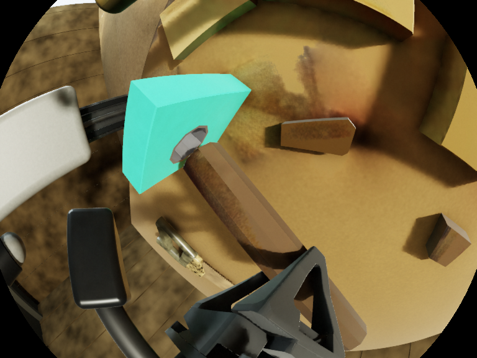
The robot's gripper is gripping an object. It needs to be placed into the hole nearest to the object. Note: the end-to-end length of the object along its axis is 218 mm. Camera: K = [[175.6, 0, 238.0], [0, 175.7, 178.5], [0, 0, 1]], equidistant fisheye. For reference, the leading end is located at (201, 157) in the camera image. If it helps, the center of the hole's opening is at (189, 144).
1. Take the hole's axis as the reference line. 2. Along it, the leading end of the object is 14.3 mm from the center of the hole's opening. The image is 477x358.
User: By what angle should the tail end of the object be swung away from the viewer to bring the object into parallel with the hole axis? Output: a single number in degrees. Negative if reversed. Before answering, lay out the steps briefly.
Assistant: If it were straight, the object would be seen about 75° from end-on
It's seen about 65° from end-on
Its tail end leans 75 - 65 = 10° toward the viewer, so its leading end points away from the viewer
So: 10

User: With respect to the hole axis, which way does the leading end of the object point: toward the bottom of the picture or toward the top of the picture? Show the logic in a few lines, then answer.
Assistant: Leading end at (201, 157)
50 mm back along its center line: (240, 207)
If it were straight, that would be at (246, 201)
The difference has a component of 8.0 px toward the bottom of the picture
At about 1.33 px/mm, that's 8.0 / 1.33 = 6.0 mm
Its tail end leans asin(6.0 / 50) = 7° that way, so its leading end points toward the top of the picture
So: Up

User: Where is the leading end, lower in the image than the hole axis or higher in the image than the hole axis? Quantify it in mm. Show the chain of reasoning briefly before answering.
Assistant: Leading end at (201, 157), hole at (189, 144)
Gap along the axis ≈ 14.3 mm
Pushed straight in, it lands at (190, 145)
Its miss has a component of 0.3 px toward the bottom of the picture
Scale that way ≈ 1.24 px/mm
Offset = 0.3 / 1.24 = 0.2 mm
So: Lower, 0.2 mm

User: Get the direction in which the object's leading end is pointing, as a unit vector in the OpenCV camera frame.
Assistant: [-0.62, -0.76, 0.21]
